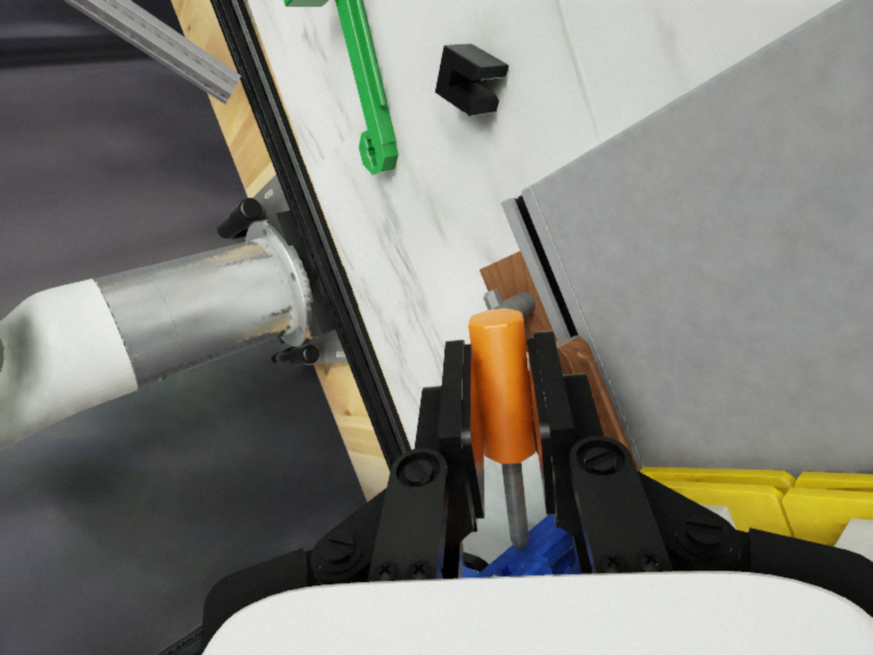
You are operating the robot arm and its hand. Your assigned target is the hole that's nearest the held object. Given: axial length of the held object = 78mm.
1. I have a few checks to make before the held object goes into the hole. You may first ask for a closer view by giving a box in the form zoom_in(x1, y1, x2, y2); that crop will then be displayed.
zoom_in(450, 490, 580, 620)
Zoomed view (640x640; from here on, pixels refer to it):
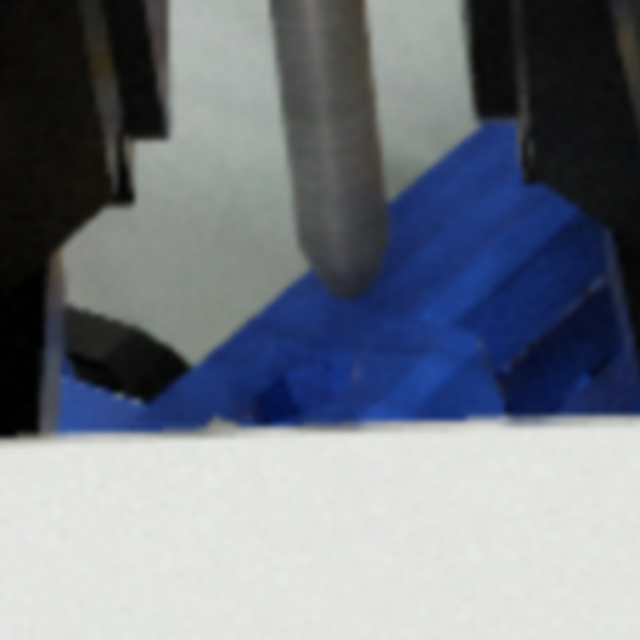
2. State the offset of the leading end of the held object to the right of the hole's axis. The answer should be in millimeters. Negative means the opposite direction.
5.5
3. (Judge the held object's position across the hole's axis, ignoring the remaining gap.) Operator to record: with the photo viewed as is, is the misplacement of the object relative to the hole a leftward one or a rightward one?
Rightward
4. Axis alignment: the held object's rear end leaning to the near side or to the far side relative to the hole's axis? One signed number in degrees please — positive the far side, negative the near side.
-16
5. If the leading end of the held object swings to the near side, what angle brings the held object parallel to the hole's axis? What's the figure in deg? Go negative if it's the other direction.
16
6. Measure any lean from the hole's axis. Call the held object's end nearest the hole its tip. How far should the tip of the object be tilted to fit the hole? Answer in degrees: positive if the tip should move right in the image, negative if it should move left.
+13°
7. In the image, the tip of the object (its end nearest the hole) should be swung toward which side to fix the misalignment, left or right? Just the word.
right
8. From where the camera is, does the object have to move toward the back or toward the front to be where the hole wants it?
front
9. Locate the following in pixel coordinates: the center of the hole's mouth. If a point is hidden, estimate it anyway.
x=294, y=379
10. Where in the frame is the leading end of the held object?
x=348, y=286
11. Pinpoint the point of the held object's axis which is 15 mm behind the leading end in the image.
x=327, y=91
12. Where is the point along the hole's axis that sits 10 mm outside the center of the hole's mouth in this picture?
x=236, y=237
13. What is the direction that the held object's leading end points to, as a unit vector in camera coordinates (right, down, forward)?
[0.14, 0.94, 0.30]
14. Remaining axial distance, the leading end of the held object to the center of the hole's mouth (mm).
2.9 mm
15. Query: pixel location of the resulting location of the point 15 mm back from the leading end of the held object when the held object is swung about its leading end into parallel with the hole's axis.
x=262, y=75
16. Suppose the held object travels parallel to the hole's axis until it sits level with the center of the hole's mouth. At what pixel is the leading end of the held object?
x=365, y=327
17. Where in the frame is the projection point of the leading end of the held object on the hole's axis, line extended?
x=277, y=338
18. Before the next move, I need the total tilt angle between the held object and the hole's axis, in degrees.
20°
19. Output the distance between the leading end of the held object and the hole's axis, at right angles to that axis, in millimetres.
6.1 mm
